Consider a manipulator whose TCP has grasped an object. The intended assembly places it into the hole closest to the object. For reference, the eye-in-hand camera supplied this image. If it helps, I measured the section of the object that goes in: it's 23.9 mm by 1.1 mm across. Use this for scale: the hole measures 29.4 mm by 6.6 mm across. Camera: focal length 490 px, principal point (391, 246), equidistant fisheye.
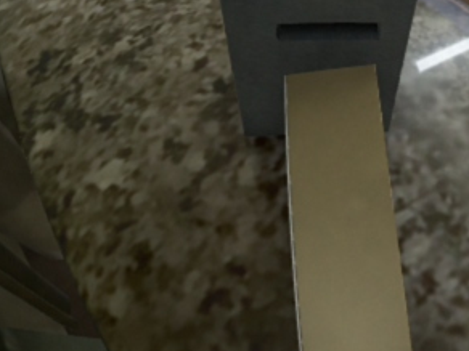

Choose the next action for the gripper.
Swing the object's rear end 7° to the near side, pivoting on its leading end. Twist it 8° clockwise, as seen from its rear end. Then slide it straight in.

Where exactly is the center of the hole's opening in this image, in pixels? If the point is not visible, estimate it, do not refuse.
(328, 31)

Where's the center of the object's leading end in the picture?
(329, 70)

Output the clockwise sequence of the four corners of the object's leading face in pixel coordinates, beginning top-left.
(285, 75), (374, 64), (374, 66), (285, 76)

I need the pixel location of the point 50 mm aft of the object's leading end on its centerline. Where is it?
(345, 255)

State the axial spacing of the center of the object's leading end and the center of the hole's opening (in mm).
15.1 mm

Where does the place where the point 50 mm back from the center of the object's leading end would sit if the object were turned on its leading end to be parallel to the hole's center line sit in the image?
(339, 246)

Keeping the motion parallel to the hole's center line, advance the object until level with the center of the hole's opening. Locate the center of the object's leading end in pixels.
(327, 32)
